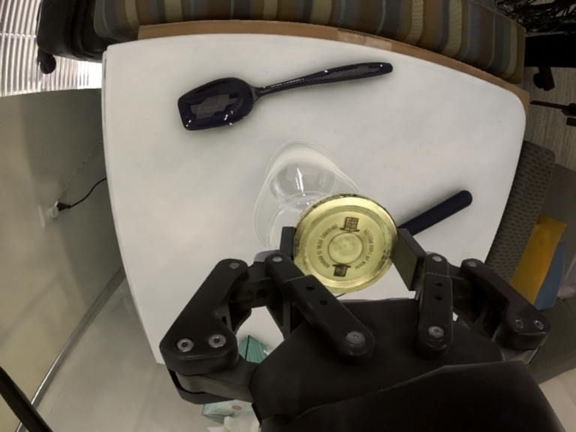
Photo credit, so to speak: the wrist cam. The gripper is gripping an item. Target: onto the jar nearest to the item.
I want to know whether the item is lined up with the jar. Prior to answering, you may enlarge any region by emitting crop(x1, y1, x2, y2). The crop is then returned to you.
crop(220, 130, 440, 350)
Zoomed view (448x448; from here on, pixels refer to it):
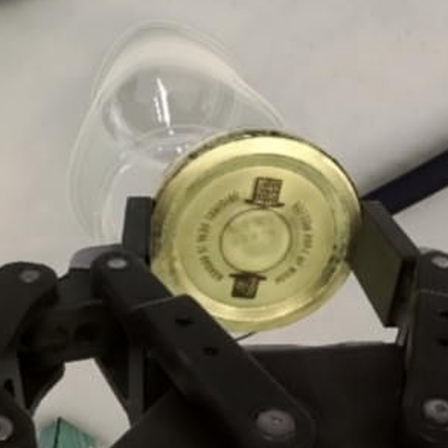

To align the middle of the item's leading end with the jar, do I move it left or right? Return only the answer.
Left

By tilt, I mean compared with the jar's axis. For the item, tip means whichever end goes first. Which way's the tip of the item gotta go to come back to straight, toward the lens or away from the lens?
Toward

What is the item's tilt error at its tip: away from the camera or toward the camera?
The tip is off by 3° away from the camera.
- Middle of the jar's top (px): (187, 230)
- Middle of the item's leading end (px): (252, 227)
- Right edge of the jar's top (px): (278, 206)
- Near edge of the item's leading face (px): (228, 127)
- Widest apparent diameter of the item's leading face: 211 px
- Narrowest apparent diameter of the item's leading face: 187 px
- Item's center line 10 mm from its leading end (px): (257, 242)
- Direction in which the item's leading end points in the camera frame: [0.03, -0.36, 0.93]
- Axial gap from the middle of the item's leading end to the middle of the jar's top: 7 mm
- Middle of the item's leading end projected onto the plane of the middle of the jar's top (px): (248, 217)
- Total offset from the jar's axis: 20 mm
